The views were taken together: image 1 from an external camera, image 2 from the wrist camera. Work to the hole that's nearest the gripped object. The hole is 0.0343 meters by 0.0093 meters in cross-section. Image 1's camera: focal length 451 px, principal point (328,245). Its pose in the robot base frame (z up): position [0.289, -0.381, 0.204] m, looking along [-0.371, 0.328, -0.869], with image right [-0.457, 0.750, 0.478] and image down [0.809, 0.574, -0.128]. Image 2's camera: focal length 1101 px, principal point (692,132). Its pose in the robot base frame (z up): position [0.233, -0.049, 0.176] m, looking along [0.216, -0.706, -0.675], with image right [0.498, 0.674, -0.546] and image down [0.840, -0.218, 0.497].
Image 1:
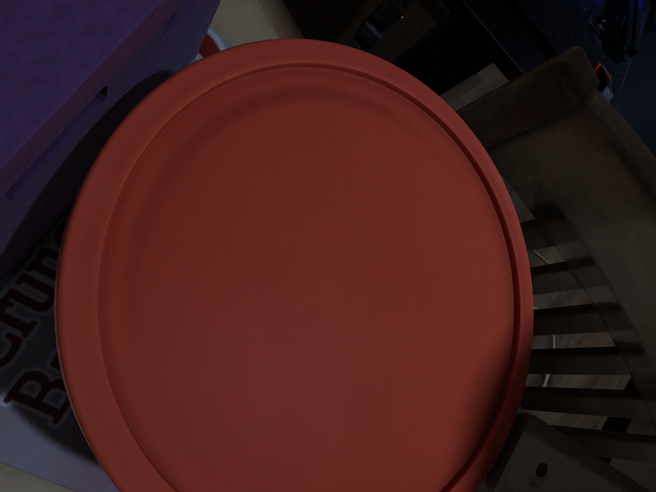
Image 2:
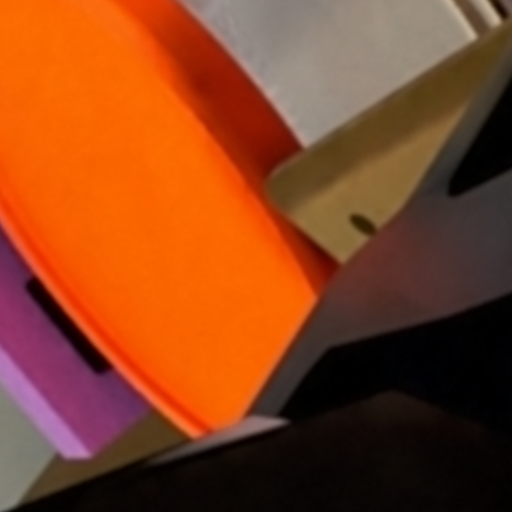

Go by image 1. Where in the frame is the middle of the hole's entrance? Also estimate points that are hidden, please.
(60,141)

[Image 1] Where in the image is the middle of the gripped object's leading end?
(506,449)

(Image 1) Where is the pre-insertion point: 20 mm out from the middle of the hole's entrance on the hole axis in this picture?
(136,194)

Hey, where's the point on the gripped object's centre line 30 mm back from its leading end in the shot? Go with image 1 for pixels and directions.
(558,478)

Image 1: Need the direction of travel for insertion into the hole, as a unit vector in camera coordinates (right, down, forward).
[-0.75, -0.57, -0.33]

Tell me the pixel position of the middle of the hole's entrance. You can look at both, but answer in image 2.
(75,322)

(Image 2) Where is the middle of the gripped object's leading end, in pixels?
(331,235)

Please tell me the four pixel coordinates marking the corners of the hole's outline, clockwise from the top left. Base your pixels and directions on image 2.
(21,285), (51,265), (126,357), (98,378)

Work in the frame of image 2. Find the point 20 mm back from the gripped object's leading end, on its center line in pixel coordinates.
(378,211)

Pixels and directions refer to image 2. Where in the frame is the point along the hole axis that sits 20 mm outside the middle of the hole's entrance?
(95,315)

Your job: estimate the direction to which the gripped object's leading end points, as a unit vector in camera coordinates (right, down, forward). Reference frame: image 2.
[-0.63, 0.27, 0.73]

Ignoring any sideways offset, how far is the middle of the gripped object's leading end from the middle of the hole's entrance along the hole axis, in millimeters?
167.8 mm

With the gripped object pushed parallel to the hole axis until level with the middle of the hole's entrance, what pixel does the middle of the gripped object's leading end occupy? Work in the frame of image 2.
(75,323)

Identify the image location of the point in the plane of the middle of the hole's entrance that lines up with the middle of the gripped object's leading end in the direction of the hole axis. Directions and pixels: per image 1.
(59,142)

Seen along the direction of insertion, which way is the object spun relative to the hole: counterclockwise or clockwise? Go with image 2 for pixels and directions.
It's spun counterclockwise.

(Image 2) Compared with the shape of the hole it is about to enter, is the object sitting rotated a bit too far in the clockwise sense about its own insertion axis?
No

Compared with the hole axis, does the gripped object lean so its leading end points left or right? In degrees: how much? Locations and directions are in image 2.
Right, 3°

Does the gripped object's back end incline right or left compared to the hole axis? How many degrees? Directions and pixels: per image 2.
Left, 3°

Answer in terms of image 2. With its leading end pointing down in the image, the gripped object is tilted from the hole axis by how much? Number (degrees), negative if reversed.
2
